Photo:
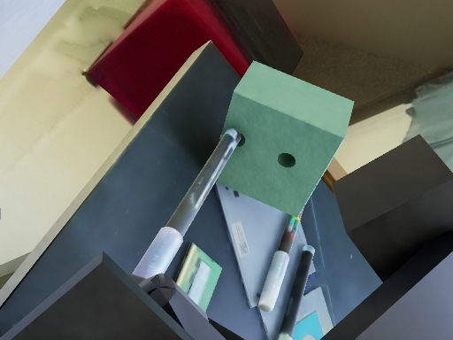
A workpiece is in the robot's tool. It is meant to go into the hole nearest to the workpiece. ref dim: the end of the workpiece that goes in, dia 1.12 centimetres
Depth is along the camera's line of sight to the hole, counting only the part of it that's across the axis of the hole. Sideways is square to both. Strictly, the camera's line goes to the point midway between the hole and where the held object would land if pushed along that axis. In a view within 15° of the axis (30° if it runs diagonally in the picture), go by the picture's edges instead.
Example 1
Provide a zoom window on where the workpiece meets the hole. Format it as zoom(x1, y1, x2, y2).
zoom(180, 90, 280, 190)
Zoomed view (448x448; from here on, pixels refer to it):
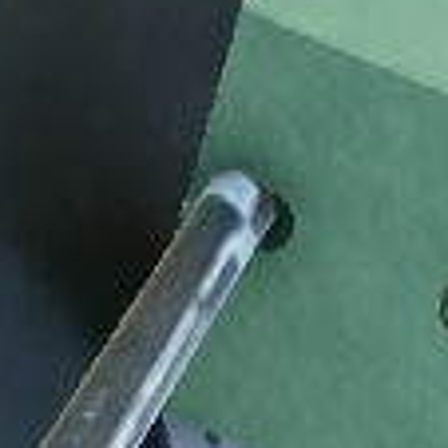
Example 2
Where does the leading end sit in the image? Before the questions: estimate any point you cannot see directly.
(241, 199)
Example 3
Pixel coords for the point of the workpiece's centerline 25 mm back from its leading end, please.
(183, 295)
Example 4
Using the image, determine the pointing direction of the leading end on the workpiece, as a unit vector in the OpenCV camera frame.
[0.34, -0.60, 0.73]
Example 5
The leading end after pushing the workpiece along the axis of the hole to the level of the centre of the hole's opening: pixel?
(248, 187)
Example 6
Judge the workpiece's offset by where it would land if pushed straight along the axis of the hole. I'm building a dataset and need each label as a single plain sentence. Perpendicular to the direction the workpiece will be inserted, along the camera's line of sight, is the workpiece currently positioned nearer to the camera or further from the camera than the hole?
It is positioned nearer to the camera.
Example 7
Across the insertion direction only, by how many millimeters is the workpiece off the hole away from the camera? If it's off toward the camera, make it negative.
-4.7 mm
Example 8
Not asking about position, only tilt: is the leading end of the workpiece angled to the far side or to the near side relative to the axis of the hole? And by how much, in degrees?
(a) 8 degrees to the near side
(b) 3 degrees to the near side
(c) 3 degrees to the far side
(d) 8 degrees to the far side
c
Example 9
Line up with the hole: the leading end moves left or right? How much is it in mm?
3.1 mm right
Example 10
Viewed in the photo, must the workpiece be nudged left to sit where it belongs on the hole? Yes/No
No
